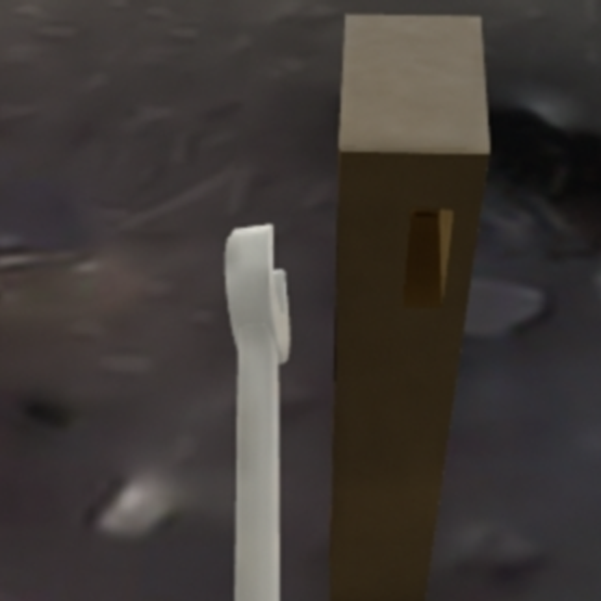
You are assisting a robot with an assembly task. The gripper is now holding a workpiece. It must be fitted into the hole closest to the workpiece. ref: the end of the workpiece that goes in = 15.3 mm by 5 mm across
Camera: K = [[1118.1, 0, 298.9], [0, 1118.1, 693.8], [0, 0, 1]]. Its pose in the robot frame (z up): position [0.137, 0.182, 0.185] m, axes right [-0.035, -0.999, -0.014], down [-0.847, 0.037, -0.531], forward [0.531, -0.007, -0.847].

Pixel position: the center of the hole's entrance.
(427, 261)
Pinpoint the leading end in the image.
(259, 249)
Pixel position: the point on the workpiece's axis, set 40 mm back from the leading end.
(257, 534)
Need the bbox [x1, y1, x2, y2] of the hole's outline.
[402, 208, 453, 308]
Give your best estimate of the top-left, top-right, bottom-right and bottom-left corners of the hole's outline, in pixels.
(410, 208), (453, 209), (442, 308), (402, 307)
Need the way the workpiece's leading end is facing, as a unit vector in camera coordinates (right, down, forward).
[-0.01, -0.93, 0.37]
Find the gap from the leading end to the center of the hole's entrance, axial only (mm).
14 mm
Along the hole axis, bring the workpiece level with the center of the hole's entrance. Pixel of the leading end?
(266, 179)
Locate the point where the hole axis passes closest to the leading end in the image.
(428, 330)
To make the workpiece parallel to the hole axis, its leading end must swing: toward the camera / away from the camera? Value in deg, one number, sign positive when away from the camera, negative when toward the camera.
10
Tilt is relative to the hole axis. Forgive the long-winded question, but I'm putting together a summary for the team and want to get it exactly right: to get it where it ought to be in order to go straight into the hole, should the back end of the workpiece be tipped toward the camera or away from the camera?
Toward
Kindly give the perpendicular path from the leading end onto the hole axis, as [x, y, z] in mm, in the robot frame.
[-1.8, -21.7, -11.7]
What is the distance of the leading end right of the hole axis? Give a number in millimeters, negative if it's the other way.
-22
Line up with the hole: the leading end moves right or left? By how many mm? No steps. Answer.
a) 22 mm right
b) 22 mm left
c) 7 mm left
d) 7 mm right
a
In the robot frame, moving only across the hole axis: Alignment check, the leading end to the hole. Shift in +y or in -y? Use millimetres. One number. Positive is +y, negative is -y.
-22
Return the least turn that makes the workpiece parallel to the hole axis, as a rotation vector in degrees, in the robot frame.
[1, 10, -3]
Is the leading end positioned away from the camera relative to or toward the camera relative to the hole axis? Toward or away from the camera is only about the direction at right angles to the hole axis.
Toward
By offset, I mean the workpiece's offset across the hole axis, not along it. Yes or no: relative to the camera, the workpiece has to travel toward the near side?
No
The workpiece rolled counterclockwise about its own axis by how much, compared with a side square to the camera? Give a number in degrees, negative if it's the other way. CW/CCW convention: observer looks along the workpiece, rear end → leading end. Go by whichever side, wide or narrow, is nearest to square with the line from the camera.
12
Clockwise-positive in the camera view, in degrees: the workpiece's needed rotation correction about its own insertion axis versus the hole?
9°
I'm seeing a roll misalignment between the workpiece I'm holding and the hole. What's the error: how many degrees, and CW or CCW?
9° CCW
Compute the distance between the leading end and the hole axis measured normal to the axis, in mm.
25 mm
